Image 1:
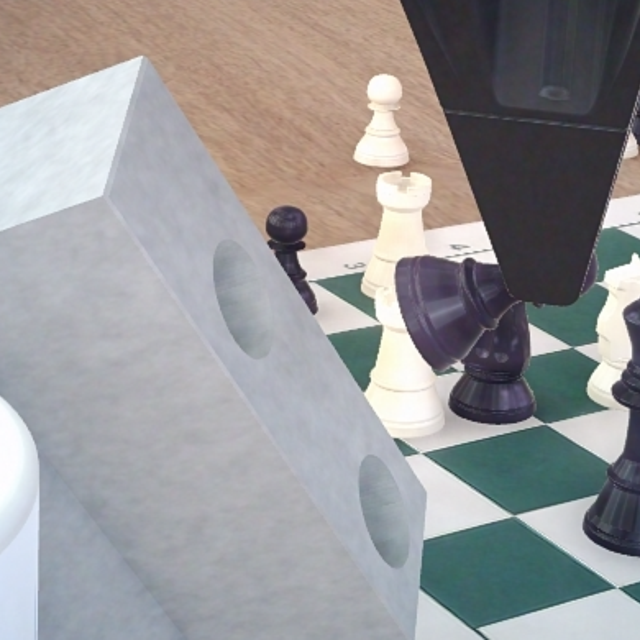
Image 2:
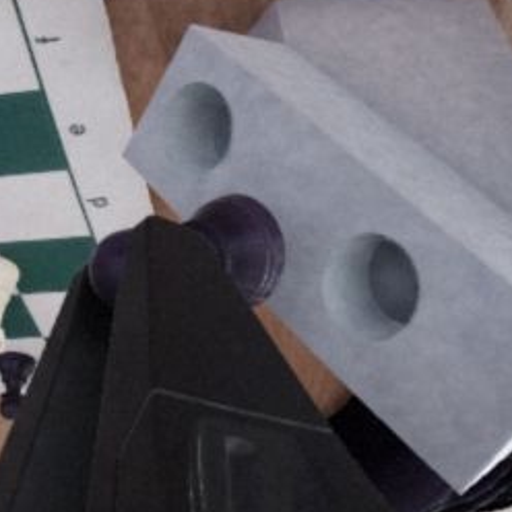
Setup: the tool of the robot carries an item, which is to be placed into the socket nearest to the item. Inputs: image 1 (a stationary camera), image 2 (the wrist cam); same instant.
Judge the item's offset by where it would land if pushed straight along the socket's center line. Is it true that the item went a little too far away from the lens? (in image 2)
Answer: Yes
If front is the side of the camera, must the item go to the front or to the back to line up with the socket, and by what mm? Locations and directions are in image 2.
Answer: To the front, 9 mm.
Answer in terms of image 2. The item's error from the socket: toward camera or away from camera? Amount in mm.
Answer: Away from camera, 9 mm.
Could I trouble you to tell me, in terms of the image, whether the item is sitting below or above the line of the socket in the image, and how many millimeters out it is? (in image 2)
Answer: Above, 11 mm
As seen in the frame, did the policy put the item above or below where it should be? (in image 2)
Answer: Above
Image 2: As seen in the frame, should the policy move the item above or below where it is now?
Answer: Below
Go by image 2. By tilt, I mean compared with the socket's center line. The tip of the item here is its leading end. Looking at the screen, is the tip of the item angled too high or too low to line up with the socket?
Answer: Too high
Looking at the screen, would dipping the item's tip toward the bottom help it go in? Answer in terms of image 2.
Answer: Yes
